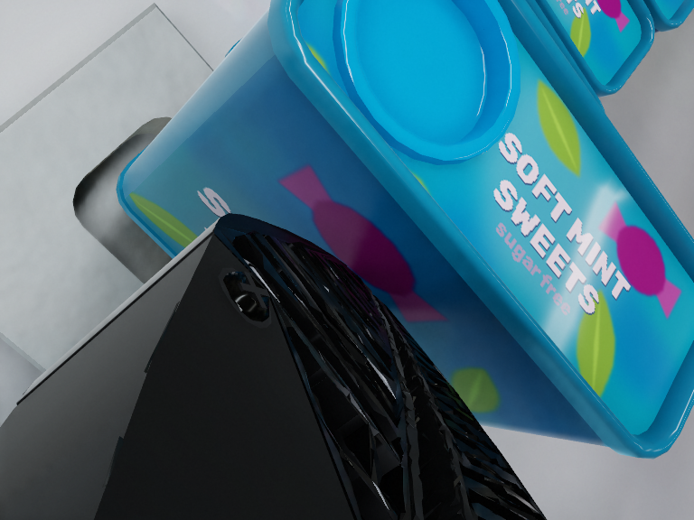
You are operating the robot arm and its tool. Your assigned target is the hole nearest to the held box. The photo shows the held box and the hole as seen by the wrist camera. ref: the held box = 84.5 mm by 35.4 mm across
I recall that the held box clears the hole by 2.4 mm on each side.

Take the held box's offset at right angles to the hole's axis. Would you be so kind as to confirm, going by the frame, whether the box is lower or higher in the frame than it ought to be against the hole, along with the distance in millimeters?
Higher, 0.9 mm
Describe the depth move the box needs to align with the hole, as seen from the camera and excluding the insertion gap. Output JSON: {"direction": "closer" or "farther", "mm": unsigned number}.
{"direction": "closer", "mm": 4.7}
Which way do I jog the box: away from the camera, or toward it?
toward
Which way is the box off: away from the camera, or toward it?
away
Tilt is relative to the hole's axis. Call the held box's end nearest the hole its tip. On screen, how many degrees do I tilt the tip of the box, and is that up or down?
4°, up
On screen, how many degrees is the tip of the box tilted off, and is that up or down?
4°, down
